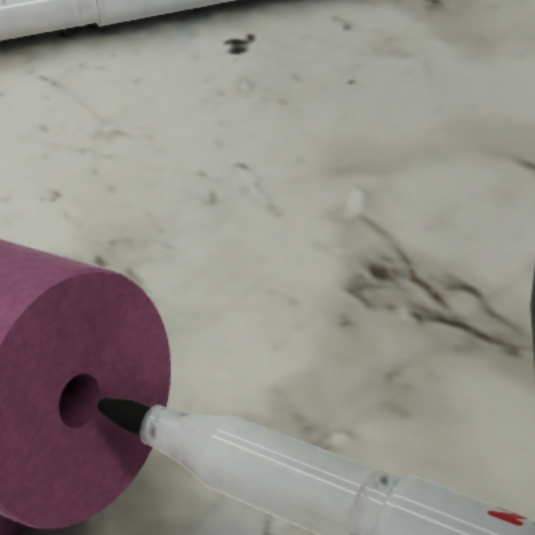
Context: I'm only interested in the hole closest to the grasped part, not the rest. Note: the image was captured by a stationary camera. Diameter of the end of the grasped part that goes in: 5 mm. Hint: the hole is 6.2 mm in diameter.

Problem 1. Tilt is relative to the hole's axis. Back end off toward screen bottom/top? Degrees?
Toward screen bottom, 2°
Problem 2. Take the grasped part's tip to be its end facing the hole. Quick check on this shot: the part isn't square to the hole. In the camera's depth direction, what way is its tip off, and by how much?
Toward the camera, 14°
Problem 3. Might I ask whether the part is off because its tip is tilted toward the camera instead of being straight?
Yes
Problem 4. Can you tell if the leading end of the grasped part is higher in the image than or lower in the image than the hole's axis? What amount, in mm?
higher, 0.5 mm
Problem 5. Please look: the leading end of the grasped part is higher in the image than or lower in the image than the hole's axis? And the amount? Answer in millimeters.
higher, 0.5 mm
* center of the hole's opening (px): [79, 400]
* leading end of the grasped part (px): [98, 403]
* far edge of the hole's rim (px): [97, 407]
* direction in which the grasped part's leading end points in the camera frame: [-0.84, -0.30, 0.45]
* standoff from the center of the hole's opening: 2.7 mm
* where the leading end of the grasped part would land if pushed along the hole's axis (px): [81, 397]
